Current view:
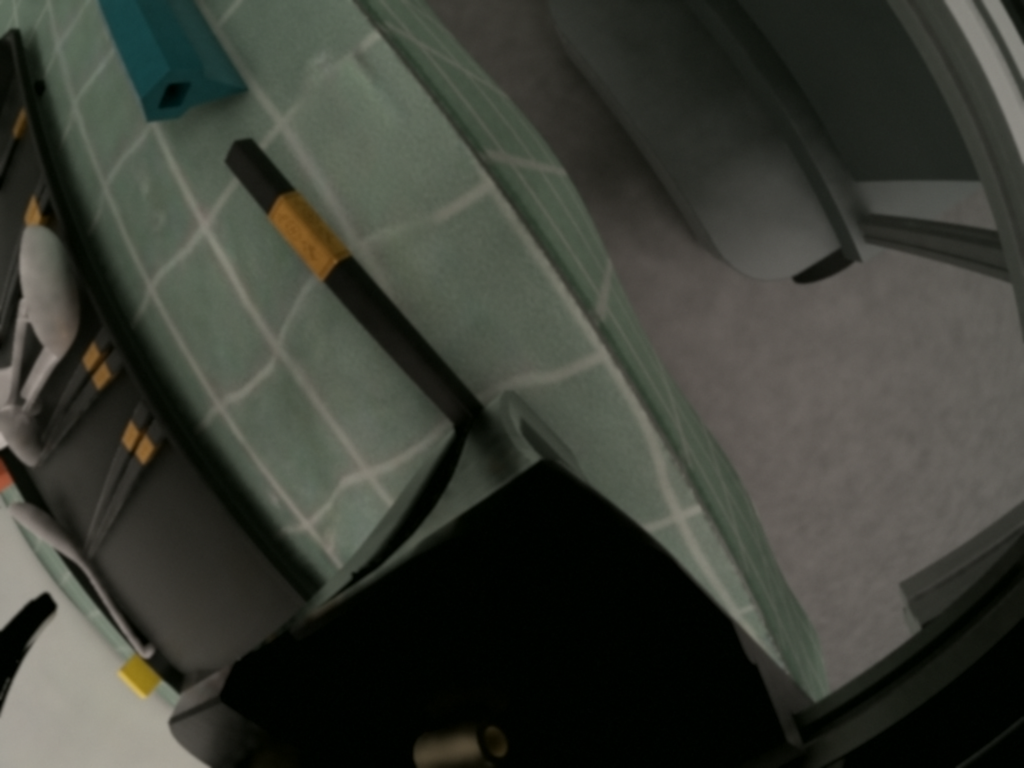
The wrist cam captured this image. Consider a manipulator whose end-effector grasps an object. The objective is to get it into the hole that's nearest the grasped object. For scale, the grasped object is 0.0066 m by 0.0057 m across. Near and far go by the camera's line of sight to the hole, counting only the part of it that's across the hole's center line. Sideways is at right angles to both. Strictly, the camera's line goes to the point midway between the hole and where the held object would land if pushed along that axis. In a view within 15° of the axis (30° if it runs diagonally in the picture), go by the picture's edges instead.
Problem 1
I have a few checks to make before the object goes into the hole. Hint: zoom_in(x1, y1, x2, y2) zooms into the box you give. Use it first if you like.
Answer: zoom_in(70, 0, 360, 290)
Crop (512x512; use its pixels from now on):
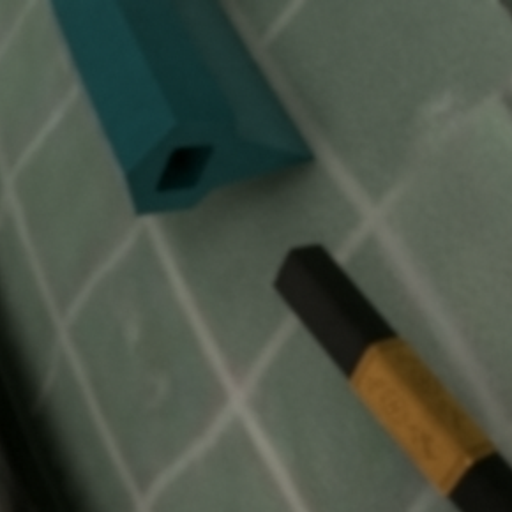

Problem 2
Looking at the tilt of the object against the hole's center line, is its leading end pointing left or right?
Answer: left

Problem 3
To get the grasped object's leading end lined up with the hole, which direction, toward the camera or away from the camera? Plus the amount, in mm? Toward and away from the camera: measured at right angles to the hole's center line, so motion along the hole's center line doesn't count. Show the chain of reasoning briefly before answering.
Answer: Leading end at [294, 262], hole at [184, 168]
Gap along the axis ≈ 29.1 mm
Pushed straight in, it lands at [210, 117]
Its miss has a component of 29.1 px toward the camera
Scale that way ≈ 4.42 px/mm
Offset = 29.1 / 4.42 = 6.6 mm
So: away, 6.6 mm

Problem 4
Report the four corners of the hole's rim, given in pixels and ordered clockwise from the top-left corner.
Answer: [172, 147], [217, 144], [196, 188], [153, 193]

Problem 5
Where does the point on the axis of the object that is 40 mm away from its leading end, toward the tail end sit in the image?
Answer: [494, 499]

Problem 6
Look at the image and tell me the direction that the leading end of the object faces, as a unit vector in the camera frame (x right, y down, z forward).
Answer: [-0.65, -0.74, -0.18]

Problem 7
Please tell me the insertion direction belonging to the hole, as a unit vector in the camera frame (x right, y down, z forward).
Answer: [-0.56, -0.80, -0.18]
